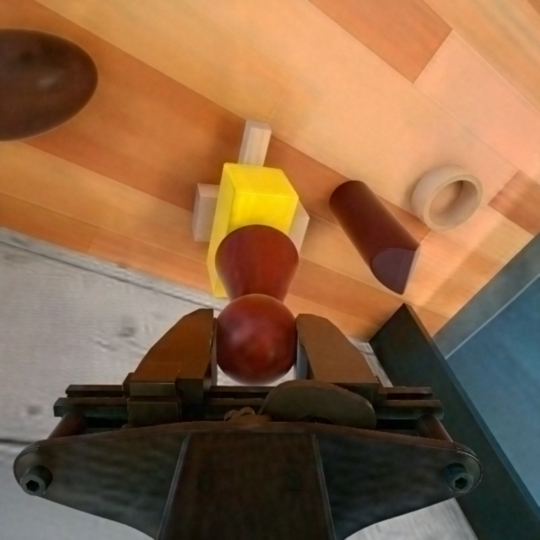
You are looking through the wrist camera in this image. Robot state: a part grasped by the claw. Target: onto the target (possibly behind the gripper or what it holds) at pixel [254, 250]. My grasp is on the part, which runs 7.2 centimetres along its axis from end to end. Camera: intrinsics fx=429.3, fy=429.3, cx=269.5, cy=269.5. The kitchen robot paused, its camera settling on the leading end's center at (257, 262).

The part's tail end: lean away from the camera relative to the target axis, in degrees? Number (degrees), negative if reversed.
-11
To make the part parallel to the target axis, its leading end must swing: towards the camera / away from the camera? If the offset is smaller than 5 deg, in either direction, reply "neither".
Towards
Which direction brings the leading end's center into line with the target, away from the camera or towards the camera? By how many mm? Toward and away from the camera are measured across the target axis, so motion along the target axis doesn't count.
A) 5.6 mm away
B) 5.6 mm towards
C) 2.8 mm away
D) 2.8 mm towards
D
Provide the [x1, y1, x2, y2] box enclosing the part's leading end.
[215, 223, 298, 296]
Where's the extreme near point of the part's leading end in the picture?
(245, 225)
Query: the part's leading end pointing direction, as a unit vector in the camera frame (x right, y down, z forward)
[-0.02, -0.51, 0.86]
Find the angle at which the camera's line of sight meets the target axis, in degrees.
37 deg
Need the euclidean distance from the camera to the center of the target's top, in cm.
20.2 cm
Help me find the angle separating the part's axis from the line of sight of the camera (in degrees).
29 deg
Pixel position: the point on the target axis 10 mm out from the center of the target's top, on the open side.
(258, 262)
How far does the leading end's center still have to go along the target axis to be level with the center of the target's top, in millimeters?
5.5 mm
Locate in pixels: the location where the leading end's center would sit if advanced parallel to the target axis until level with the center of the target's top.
(254, 255)
